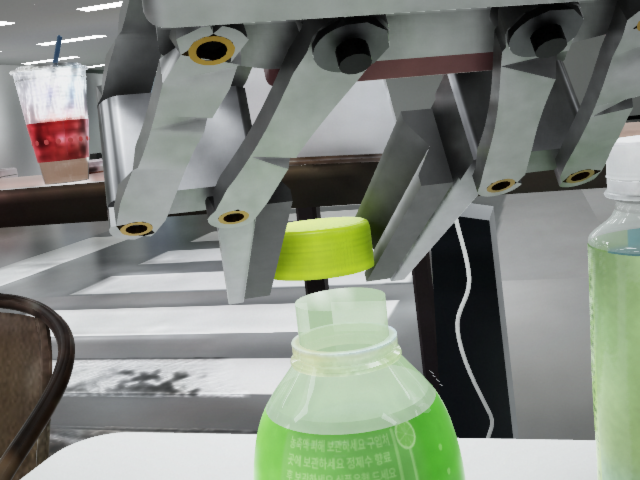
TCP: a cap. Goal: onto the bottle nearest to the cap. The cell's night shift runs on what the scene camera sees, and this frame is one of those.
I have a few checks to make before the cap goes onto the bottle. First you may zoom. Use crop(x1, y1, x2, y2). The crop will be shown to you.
crop(220, 180, 450, 410)
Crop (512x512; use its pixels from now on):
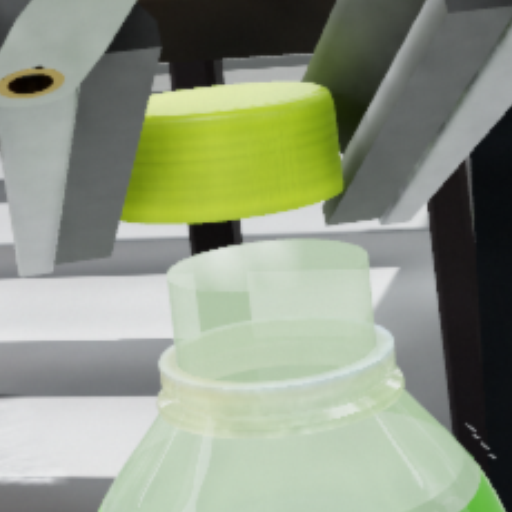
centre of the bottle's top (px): [267, 264]
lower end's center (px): [224, 198]
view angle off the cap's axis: 80.0°
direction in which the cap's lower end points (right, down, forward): [0.11, 0.99, 0.13]
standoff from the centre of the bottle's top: 8.8 mm
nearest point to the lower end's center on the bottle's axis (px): [259, 196]
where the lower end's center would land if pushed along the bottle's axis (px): [231, 265]

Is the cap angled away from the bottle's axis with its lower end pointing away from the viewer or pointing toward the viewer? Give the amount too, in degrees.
toward, 1.6°

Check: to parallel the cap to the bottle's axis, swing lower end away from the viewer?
yes

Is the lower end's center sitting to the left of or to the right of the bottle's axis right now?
left
